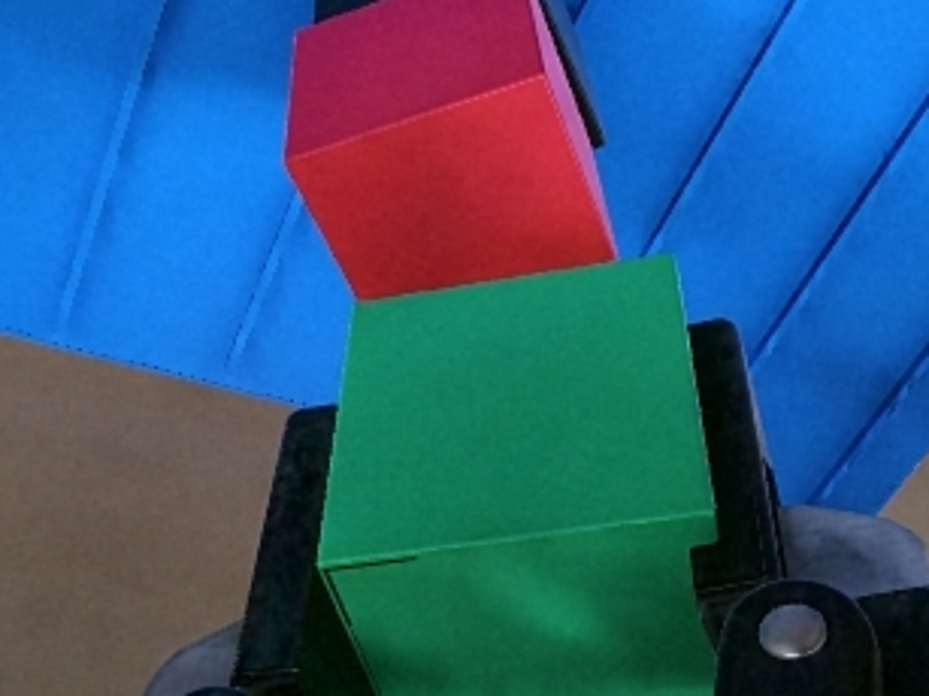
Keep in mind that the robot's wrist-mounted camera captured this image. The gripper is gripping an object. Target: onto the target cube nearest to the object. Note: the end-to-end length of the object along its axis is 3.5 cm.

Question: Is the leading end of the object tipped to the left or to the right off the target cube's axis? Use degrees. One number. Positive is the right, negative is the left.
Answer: 4.9
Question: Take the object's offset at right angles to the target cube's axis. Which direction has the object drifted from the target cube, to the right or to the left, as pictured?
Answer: It has drifted to the right.
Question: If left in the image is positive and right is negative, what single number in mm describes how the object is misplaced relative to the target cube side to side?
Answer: -7.4 mm
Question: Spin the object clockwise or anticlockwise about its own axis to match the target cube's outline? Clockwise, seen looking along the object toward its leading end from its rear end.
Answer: anticlockwise
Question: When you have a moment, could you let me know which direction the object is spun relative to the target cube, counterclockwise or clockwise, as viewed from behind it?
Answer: Clockwise
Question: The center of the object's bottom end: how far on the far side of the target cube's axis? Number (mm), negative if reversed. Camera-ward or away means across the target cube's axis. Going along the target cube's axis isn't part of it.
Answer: 2.5
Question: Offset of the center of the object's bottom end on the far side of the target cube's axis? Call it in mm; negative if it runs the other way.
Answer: 2.5
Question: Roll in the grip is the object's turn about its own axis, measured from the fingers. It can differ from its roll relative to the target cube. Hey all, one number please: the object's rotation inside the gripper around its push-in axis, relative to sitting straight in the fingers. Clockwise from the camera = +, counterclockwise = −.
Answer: 6.7°
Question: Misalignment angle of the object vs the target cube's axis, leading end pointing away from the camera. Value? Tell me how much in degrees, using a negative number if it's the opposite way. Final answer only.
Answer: -1.2
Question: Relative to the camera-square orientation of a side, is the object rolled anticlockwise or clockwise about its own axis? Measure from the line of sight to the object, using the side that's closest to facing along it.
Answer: anticlockwise
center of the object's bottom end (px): [541, 391]
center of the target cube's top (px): [459, 223]
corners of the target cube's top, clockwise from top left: [280, 162], [545, 71], [625, 280], [385, 356]
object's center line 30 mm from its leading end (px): [547, 613]
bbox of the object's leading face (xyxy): [351, 249, 713, 511]
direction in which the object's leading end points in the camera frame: [0.02, -0.60, 0.80]
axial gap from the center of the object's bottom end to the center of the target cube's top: 30.7 mm
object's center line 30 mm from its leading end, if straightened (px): [573, 606]
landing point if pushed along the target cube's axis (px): [517, 231]
